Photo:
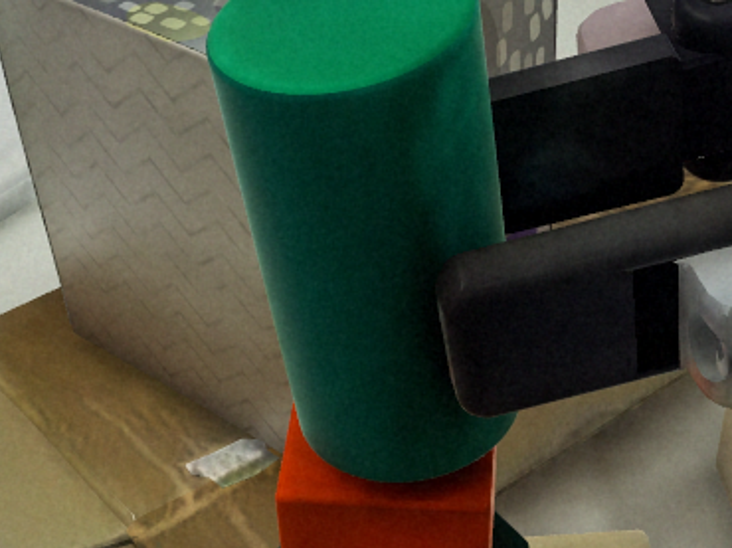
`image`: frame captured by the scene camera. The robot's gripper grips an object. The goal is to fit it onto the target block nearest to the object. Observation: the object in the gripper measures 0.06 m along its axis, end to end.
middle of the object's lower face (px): [410, 404]
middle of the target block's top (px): [390, 422]
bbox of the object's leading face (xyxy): [300, 329, 522, 487]
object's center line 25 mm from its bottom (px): [383, 262]
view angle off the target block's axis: 46.5°
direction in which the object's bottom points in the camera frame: [0.19, 0.68, 0.71]
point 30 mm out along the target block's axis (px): [386, 247]
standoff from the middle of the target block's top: 3 mm
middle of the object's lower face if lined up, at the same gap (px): [390, 408]
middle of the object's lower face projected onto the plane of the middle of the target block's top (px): [410, 419]
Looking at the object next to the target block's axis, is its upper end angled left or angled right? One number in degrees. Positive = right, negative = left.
-7.2
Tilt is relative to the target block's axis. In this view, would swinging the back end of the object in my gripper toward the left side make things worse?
Yes
